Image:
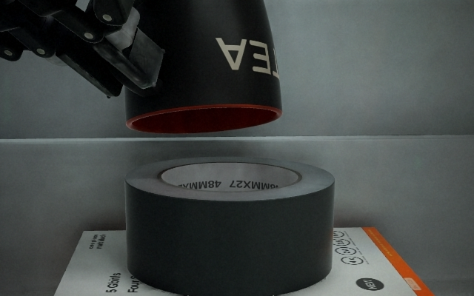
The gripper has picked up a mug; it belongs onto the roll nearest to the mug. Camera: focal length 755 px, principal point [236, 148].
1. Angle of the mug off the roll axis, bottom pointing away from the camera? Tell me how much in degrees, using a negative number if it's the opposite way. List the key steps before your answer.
If it were straight, the mug would be seen about 82° from end-on
It's seen about 99° from end-on
Its upper end leans 99 - 82 = 17° farther from the camera, so its bottom points closer to the camera
=> -17
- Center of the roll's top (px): [229, 175]
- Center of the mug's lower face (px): [204, 121]
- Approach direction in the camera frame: [-0.01, 0.98, 0.17]
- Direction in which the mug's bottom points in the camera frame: [0.08, 0.99, -0.12]
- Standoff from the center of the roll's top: 29.1 mm
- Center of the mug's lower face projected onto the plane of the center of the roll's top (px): [204, 172]
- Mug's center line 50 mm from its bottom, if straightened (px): [204, 31]
